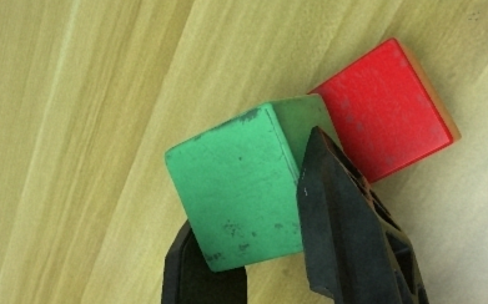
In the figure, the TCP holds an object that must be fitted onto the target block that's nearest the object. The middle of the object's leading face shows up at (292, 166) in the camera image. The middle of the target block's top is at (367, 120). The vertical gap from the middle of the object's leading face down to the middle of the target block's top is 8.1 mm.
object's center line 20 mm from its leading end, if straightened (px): (266, 172)
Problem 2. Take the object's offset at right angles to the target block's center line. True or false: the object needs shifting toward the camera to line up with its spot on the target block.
True
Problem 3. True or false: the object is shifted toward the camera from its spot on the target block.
False
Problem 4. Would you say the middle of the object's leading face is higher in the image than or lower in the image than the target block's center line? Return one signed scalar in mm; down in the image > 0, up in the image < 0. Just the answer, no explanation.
12.1
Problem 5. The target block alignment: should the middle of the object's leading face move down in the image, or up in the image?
up
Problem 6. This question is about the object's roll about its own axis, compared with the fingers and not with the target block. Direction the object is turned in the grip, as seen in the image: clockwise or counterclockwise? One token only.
clockwise
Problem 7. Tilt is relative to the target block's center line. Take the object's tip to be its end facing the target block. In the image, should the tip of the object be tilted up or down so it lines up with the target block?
down
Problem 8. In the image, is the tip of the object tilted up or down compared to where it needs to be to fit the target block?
up
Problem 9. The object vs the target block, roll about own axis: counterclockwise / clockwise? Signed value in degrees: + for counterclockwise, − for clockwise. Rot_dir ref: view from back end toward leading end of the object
-9
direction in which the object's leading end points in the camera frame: [0.48, -0.23, 0.85]
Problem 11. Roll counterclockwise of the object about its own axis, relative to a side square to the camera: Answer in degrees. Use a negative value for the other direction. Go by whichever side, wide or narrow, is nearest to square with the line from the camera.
-7
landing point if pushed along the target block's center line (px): (301, 164)
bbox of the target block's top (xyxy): [293, 34, 456, 197]
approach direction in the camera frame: [0.50, -0.13, 0.86]
